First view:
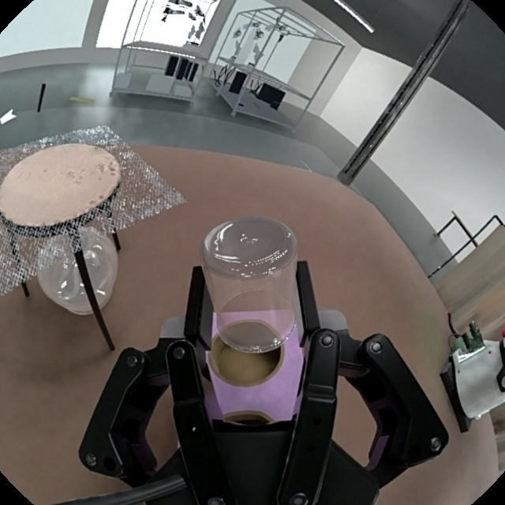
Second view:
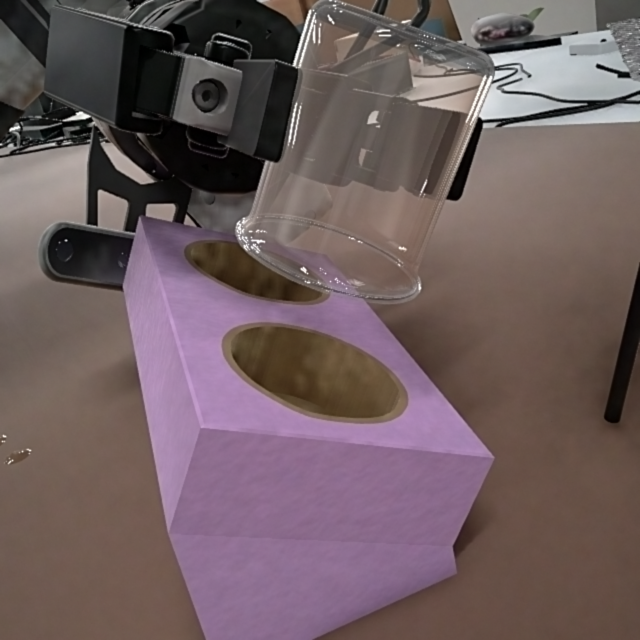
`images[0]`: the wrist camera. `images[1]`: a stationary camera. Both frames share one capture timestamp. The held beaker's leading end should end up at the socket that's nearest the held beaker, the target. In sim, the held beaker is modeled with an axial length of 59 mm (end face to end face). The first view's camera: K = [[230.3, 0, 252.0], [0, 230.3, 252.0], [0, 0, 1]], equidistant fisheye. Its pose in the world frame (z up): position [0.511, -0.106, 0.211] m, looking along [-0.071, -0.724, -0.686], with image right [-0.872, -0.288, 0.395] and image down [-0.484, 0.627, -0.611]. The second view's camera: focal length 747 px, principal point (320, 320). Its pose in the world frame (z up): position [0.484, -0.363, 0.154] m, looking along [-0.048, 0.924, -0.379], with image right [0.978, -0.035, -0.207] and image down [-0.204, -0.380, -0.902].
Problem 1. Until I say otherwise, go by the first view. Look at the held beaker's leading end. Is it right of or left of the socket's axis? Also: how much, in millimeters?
right, 10.8 mm

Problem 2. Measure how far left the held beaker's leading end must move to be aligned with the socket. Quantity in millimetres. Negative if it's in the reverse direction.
10.8

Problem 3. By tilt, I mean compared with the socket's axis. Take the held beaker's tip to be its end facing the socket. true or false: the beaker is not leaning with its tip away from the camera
true

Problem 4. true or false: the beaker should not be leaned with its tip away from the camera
false

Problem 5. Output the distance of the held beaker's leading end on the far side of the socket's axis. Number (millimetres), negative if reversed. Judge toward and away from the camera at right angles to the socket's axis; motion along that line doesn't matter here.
3.6

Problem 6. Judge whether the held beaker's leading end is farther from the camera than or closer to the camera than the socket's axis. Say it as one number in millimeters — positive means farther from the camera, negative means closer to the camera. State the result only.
3.6

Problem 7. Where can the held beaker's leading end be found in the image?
(256, 317)

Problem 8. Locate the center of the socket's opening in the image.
(246, 350)

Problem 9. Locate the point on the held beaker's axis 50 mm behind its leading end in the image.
(248, 251)

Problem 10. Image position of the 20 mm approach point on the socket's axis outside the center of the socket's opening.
(242, 336)

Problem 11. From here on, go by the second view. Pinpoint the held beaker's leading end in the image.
(327, 260)

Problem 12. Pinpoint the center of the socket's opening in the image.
(315, 369)

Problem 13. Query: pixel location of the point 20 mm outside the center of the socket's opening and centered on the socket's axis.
(338, 306)

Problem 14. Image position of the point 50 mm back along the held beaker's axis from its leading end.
(395, 64)

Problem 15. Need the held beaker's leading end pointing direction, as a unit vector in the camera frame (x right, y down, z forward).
[-0.31, 0.87, 0.39]

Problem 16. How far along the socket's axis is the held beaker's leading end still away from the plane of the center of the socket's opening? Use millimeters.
34.1 mm

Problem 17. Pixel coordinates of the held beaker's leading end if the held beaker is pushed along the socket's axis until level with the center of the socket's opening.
(288, 374)

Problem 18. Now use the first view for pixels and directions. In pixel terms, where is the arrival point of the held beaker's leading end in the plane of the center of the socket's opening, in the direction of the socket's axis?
(260, 343)

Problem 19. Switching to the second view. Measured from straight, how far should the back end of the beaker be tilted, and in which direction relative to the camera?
2°, away from the camera
